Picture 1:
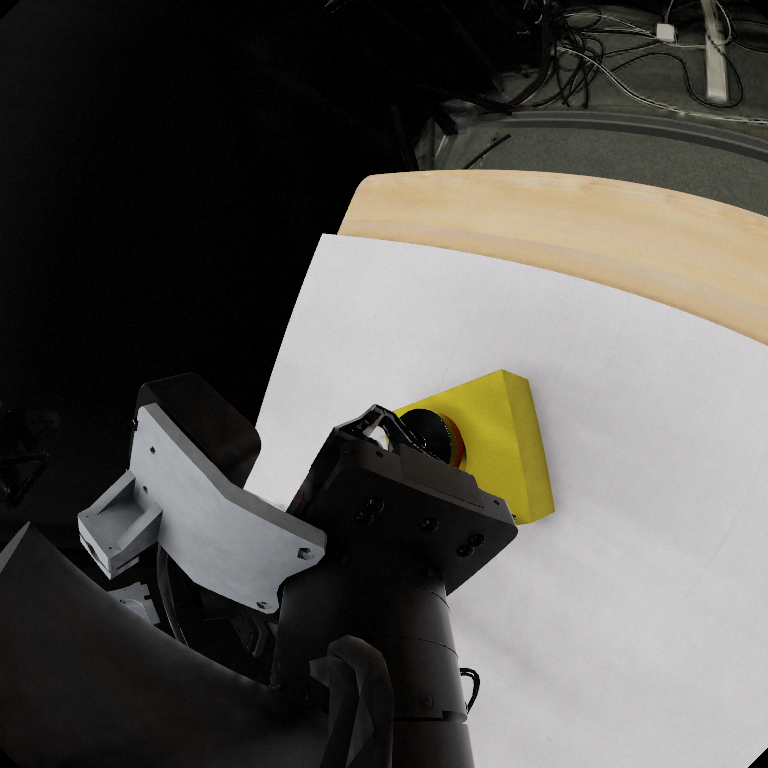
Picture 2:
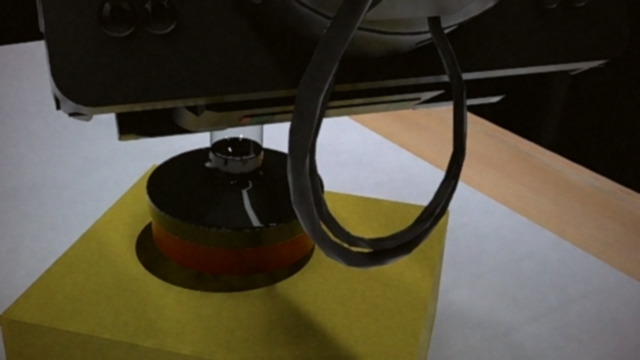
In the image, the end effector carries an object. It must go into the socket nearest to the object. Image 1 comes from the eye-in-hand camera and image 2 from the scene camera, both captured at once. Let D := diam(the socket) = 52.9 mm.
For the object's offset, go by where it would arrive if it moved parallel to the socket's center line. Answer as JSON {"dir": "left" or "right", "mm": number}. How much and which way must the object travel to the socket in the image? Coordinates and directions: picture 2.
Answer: {"dir": "left", "mm": 3}

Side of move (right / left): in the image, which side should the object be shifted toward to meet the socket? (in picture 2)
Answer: Left

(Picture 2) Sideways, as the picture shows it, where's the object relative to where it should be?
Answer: Too far right

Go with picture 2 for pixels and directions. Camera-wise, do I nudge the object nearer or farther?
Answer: nearer

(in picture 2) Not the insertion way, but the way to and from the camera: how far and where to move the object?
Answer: 6 mm closer to the camera

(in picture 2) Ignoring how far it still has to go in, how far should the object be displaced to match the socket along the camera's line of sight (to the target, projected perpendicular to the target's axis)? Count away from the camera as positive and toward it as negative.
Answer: -6 mm
